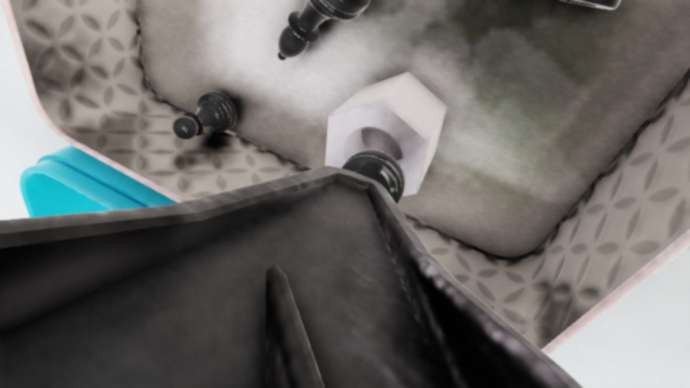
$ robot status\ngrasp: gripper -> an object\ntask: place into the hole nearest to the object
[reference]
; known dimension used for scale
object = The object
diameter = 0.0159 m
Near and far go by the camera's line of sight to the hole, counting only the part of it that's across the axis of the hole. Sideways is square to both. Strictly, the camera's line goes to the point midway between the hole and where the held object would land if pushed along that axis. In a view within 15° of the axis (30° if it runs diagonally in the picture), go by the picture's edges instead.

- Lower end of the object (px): [374, 178]
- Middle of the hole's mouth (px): [372, 156]
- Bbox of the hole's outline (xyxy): [343, 126, 402, 183]
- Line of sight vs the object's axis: 34°
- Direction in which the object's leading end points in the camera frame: [0.38, -0.50, 0.78]
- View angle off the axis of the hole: 31°
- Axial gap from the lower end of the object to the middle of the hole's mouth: 1.11 cm
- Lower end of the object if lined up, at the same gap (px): [358, 174]
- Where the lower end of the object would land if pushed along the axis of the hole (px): [387, 159]

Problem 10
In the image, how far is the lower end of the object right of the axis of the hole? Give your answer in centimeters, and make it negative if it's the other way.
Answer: 0.38

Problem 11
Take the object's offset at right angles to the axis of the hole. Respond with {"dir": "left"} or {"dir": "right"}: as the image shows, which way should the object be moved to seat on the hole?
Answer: {"dir": "left"}

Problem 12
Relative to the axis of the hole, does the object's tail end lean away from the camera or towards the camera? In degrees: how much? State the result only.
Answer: 0°

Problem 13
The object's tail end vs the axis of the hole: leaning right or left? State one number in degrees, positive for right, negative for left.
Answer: 0
